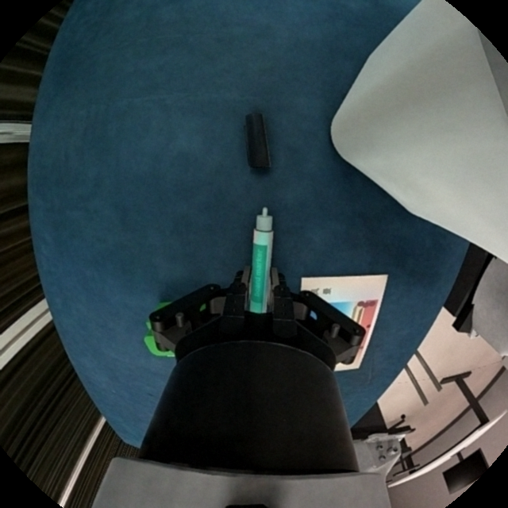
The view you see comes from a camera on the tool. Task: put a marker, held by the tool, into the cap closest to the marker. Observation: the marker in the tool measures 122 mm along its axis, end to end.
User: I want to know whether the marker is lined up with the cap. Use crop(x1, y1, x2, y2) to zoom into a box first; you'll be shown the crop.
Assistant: crop(210, 130, 340, 260)
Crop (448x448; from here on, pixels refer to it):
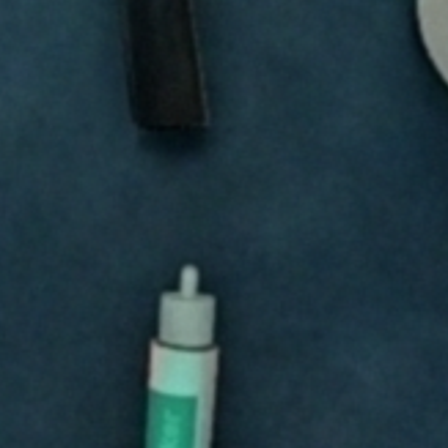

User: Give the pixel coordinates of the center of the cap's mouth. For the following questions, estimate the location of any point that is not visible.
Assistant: (173, 127)

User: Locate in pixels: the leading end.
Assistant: (190, 265)

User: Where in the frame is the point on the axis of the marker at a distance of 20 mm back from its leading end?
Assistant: (184, 347)

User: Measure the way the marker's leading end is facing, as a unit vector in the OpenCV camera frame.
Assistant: [0.05, -0.94, -0.33]

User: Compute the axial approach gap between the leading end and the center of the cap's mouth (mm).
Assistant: 33.1

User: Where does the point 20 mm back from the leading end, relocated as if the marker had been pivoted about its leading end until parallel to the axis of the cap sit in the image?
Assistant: (198, 346)

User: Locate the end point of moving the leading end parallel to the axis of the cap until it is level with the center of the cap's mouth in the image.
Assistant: (174, 127)

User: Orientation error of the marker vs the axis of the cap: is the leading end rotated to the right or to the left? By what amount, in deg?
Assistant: 9.7° right

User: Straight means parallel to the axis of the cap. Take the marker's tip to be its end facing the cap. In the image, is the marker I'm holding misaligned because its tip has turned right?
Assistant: Yes
